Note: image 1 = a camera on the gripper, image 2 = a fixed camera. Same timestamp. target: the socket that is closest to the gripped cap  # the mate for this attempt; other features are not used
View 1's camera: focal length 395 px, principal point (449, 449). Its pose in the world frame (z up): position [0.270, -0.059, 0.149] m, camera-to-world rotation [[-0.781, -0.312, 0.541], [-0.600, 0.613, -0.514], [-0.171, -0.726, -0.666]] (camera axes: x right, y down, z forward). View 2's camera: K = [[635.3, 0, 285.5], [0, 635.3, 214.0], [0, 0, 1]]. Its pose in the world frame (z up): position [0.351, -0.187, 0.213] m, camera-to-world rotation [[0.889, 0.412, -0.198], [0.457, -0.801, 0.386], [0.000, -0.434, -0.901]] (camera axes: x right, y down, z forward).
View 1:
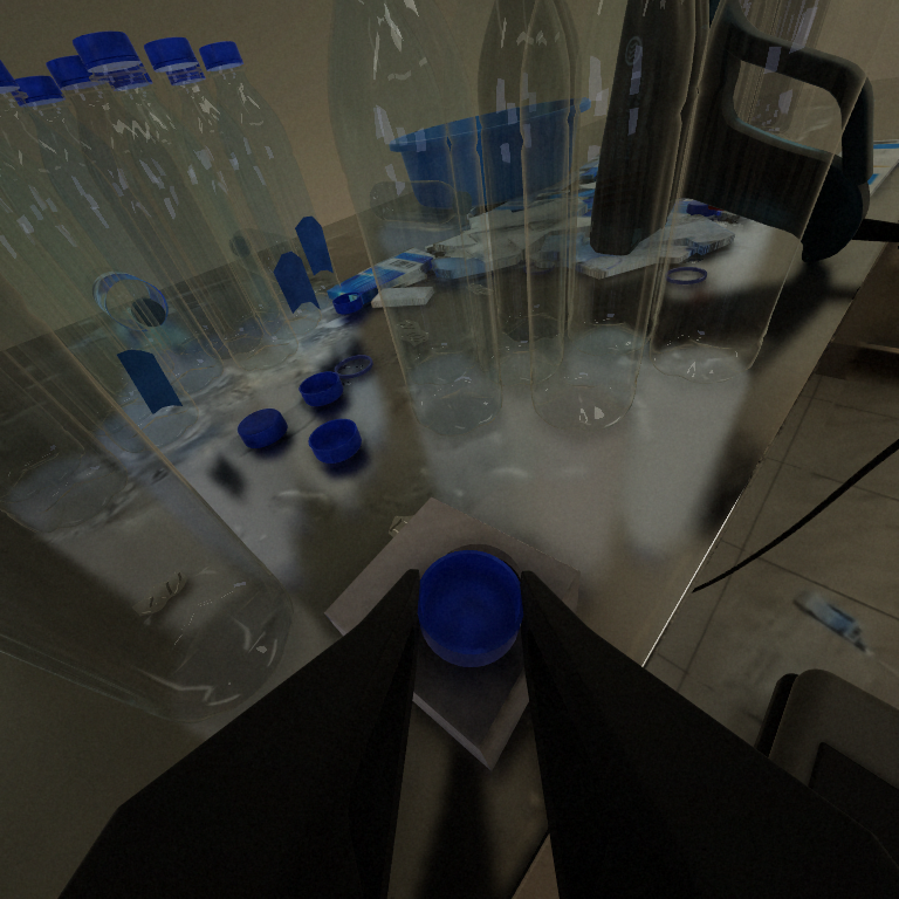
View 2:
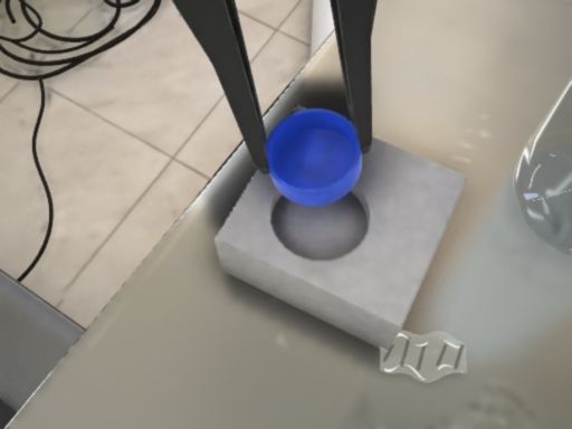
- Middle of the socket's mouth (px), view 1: (474, 585)
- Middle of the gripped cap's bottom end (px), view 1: (469, 614)
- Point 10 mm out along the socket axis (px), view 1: (470, 569)
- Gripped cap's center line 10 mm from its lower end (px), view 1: (469, 598)
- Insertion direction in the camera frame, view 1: [0.17, 0.73, 0.67]
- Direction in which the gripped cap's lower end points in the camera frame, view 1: [0.02, 0.73, 0.68]
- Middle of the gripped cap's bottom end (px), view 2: (316, 166)
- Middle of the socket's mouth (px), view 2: (320, 214)
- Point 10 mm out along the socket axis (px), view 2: (321, 199)
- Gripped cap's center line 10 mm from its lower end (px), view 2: (312, 150)
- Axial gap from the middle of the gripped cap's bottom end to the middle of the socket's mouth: 7.7 mm
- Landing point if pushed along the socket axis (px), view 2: (315, 178)
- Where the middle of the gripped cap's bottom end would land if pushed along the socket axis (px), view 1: (472, 626)
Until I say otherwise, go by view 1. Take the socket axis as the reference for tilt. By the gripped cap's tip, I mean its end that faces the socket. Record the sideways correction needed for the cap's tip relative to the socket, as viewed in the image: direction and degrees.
Right, 8°
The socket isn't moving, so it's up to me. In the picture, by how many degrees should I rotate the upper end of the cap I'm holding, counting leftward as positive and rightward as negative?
8°
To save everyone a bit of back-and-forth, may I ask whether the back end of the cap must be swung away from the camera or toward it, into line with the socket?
Away
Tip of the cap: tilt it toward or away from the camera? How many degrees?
Toward, 2°
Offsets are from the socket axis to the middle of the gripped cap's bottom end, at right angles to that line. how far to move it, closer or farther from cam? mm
farther, 12.6 mm
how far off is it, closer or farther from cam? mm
closer, 12.6 mm
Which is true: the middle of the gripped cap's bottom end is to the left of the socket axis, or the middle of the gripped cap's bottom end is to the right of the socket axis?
Left
